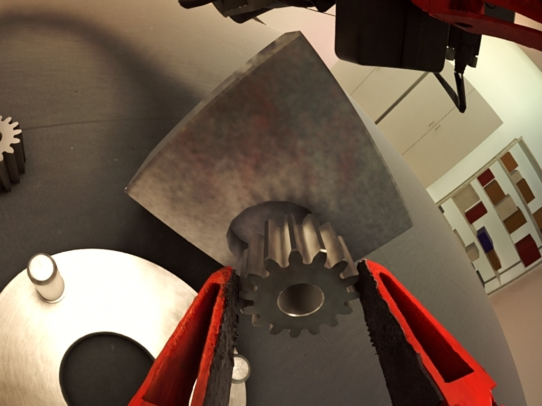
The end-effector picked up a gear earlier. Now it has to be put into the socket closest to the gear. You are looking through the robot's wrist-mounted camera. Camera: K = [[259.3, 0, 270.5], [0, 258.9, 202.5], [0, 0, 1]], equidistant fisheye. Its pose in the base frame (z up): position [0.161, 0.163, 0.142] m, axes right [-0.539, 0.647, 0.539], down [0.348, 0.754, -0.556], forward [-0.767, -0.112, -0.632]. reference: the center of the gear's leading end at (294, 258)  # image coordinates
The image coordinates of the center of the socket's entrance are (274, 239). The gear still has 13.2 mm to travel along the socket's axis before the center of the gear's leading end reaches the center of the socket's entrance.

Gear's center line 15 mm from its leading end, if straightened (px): (300, 287)
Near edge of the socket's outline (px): (267, 201)
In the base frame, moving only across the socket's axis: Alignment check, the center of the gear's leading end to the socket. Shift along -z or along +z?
-z
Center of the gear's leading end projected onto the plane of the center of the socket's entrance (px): (290, 236)
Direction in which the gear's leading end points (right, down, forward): [-0.01, -0.39, 0.92]
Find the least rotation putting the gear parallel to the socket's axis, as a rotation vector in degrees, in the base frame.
[-7, 6, 10]
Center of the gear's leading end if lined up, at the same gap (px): (276, 261)
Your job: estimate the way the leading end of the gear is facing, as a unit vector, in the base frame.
[-0.84, -0.40, -0.37]
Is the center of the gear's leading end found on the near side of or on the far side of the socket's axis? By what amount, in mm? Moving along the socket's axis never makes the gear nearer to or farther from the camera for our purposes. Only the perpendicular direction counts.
0.2 mm to the near side
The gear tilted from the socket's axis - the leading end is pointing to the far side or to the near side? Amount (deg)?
13.6° to the far side
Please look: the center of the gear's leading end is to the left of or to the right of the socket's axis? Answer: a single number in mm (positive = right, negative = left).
+7.6
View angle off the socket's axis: 44.5°
